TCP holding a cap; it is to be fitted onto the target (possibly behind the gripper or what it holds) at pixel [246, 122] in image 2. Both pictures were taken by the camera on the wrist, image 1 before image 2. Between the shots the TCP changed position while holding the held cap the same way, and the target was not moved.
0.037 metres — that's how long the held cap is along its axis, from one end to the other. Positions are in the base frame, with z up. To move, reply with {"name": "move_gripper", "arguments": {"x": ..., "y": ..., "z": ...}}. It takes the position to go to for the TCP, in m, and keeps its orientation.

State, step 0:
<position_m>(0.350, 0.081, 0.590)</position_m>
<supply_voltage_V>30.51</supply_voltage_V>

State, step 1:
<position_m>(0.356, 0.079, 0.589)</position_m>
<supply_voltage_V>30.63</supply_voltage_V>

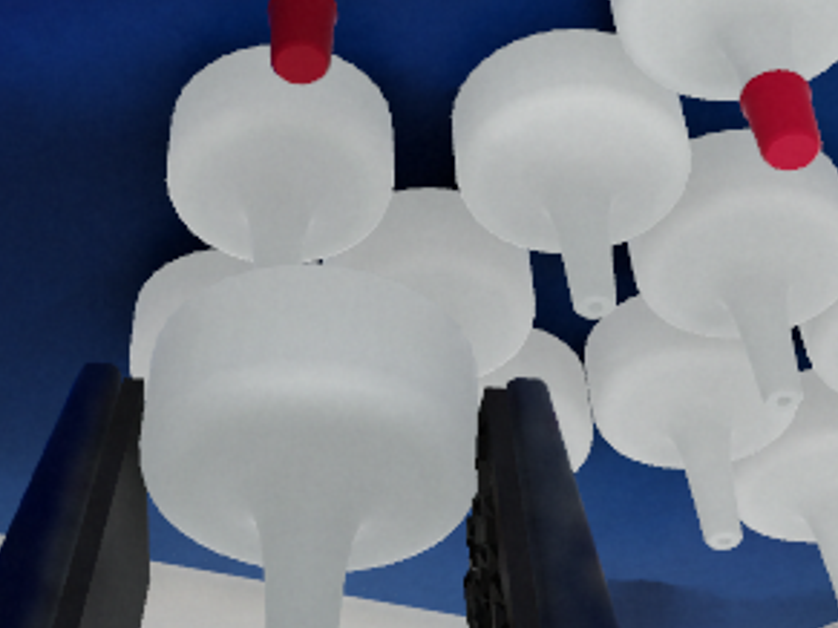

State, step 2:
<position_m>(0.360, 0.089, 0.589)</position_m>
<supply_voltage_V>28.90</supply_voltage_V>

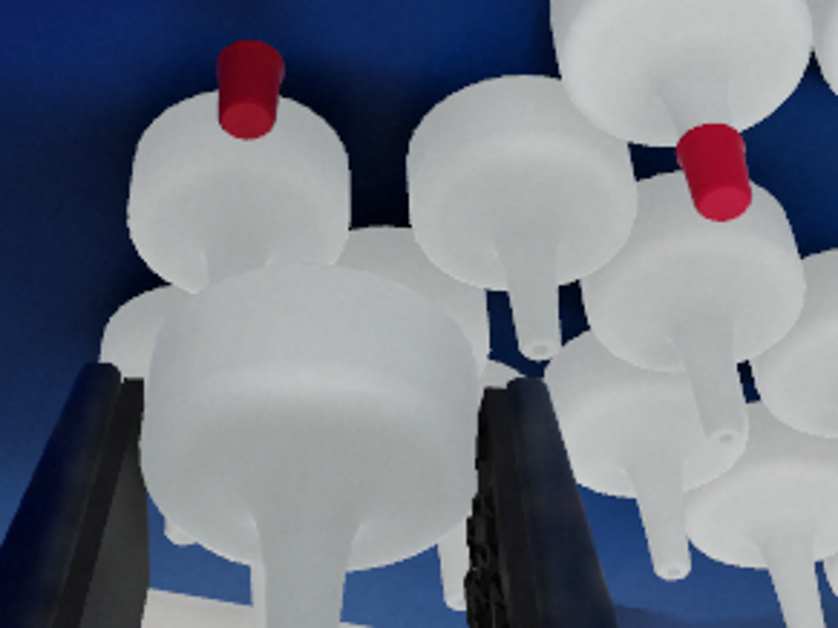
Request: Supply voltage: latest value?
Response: 28.90 V

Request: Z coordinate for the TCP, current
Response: 0.589 m

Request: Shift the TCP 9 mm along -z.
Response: {"name": "move_gripper", "arguments": {"x": 0.360, "y": 0.089, "z": 0.580}}

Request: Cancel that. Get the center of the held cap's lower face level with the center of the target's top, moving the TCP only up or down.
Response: {"name": "move_gripper", "arguments": {"x": 0.360, "y": 0.089, "z": 0.556}}

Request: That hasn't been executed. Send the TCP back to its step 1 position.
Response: {"name": "move_gripper", "arguments": {"x": 0.356, "y": 0.079, "z": 0.589}}
